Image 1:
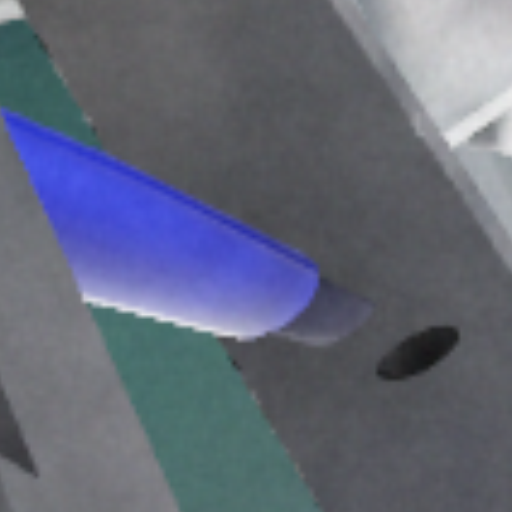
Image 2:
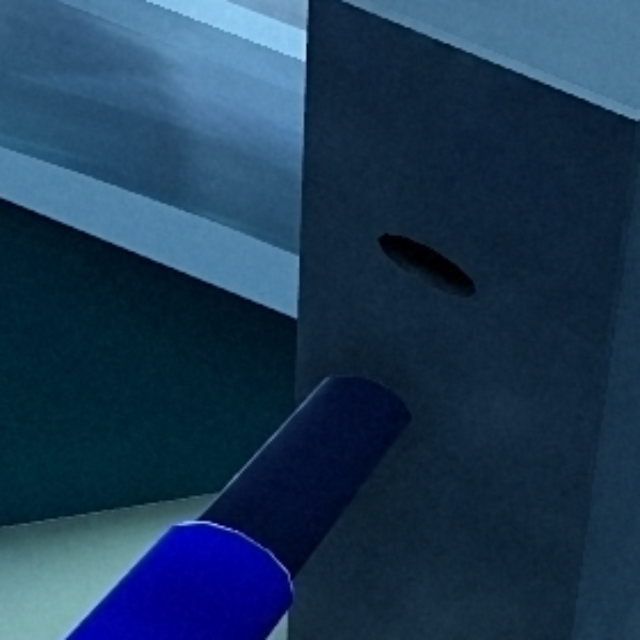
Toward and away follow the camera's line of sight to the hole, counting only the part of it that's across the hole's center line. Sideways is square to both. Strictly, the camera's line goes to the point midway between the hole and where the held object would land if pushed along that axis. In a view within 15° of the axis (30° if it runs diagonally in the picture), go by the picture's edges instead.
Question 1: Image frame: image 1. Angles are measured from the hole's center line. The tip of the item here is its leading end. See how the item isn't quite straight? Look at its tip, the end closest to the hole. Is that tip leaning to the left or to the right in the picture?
Right
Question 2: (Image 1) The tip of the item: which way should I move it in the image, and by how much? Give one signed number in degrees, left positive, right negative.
2°
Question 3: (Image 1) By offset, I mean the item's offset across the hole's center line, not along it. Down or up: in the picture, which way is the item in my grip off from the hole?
up
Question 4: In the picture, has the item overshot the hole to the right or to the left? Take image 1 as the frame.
It has overshot to the left.
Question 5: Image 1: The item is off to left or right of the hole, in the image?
Left
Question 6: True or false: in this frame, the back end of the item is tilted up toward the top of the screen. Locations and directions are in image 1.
False
